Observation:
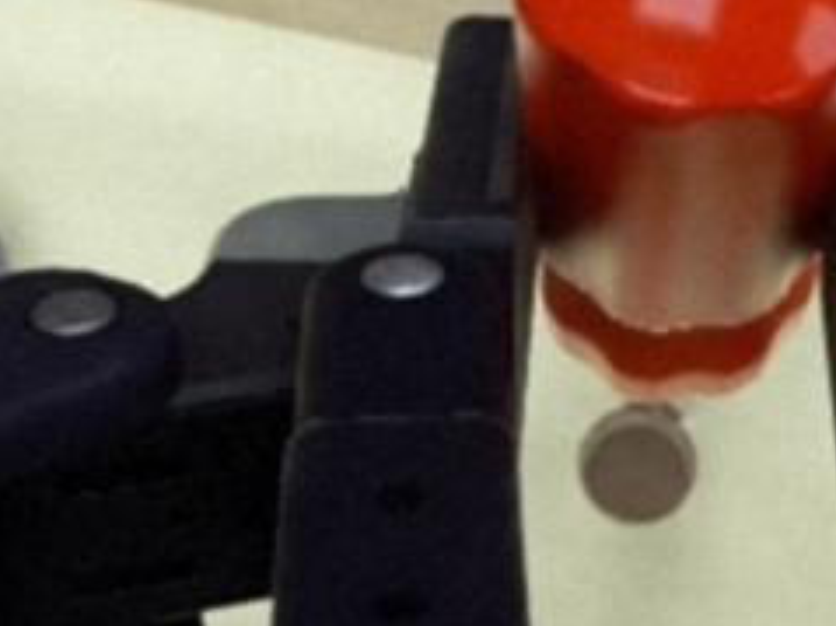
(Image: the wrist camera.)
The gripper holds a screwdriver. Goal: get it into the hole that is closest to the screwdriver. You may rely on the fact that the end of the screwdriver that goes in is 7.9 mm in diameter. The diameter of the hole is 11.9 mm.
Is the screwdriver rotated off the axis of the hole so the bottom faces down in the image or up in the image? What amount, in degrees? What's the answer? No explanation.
Down, 1 degree
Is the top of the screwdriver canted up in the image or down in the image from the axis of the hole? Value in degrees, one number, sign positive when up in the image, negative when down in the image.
1
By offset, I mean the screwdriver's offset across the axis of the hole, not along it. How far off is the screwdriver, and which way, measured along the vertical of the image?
7.1 mm toward the top
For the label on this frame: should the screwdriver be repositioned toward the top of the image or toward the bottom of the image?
Bottom
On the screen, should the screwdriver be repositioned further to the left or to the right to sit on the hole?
It should be repositioned further to the left.
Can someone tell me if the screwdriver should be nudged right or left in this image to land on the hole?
It should be nudged left.
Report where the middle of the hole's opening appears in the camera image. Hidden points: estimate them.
(637, 464)
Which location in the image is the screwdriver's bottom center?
(661, 397)
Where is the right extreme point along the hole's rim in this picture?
(692, 465)
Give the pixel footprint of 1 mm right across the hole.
9.1
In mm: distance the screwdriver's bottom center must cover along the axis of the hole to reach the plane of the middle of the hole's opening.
Hard to tell when looking along the axis: roughly 0 to 11 mm. A look from the side would settle it.
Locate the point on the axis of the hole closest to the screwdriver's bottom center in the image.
(637, 461)
